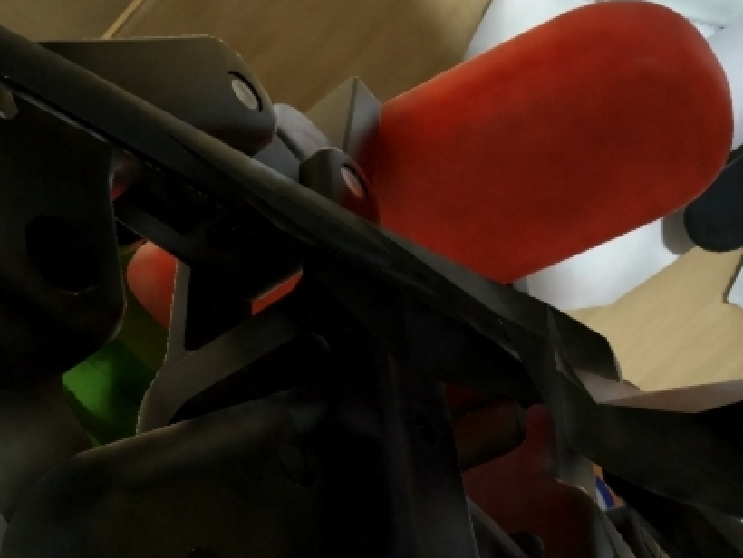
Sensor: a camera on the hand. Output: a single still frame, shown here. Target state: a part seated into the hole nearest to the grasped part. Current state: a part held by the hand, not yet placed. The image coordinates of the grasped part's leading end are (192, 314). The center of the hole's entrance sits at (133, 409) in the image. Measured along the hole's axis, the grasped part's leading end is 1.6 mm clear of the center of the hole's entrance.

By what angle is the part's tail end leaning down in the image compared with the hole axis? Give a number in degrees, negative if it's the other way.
0.9

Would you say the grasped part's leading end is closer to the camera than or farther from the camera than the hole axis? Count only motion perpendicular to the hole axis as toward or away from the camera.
Farther

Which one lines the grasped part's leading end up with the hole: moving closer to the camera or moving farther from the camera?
Closer

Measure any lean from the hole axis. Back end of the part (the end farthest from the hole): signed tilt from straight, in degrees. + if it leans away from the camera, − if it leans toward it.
-3.7°

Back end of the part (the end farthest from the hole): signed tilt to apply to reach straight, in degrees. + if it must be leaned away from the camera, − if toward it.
3.7°

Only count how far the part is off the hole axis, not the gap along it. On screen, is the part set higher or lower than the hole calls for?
higher
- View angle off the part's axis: 43.3°
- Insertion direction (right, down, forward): [-0.68, 0.33, 0.65]
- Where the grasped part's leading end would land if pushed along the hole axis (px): (188, 316)
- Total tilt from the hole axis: 3.8°
